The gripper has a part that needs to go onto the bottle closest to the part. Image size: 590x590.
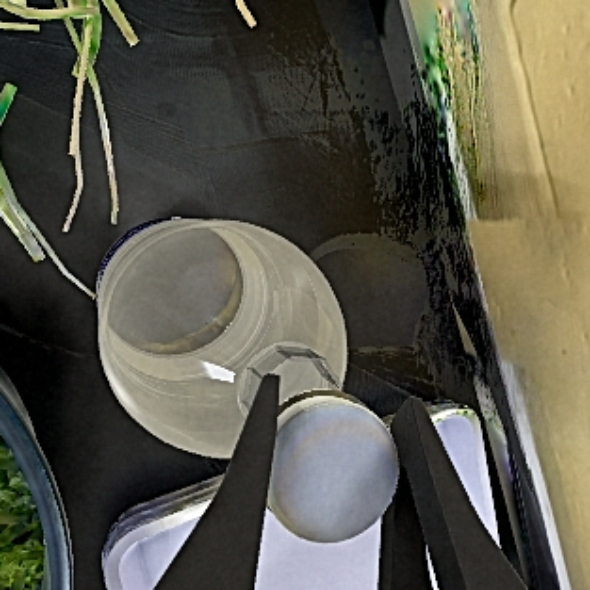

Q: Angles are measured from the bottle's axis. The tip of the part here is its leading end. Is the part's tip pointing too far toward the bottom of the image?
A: Yes

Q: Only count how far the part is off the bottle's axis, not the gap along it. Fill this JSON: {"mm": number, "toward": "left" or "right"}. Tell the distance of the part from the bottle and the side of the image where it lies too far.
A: {"mm": 1, "toward": "left"}

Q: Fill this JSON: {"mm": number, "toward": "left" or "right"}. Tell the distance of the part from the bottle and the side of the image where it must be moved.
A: {"mm": 1, "toward": "right"}

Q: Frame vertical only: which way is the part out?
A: Toward the bottom

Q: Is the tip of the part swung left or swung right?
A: It's swung right.

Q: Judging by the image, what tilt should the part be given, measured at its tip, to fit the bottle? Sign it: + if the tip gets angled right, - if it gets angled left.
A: -10°
